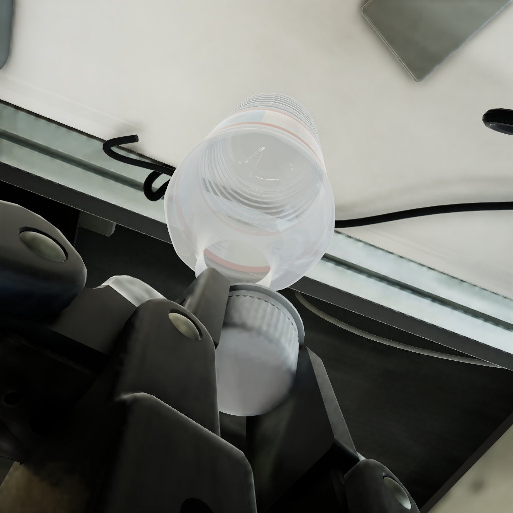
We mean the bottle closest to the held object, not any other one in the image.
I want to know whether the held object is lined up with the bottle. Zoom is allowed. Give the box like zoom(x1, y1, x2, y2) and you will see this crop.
zoom(150, 220, 380, 450)
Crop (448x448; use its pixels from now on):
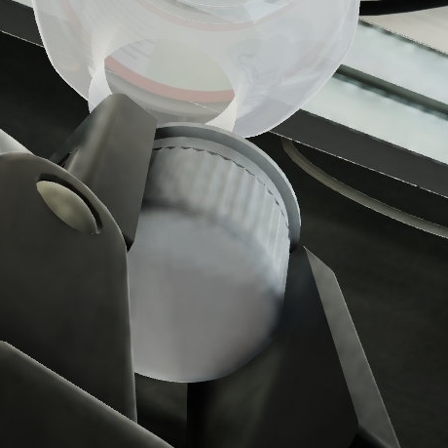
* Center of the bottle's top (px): (172,70)
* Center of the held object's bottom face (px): (193,214)
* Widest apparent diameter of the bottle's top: 146 px
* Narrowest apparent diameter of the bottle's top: 128 px
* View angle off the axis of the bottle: 28°
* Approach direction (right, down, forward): [0.09, -0.45, 0.89]
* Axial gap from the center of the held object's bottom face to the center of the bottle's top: 32.1 mm
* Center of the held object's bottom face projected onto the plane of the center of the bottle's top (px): (213,94)
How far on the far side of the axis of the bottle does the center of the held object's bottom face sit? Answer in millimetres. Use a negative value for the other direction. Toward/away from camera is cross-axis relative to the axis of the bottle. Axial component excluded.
2.8
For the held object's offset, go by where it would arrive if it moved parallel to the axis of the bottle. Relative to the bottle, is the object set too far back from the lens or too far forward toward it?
Too far back from the lens, 2.8 mm.
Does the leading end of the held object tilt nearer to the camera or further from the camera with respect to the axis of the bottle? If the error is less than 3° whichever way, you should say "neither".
neither
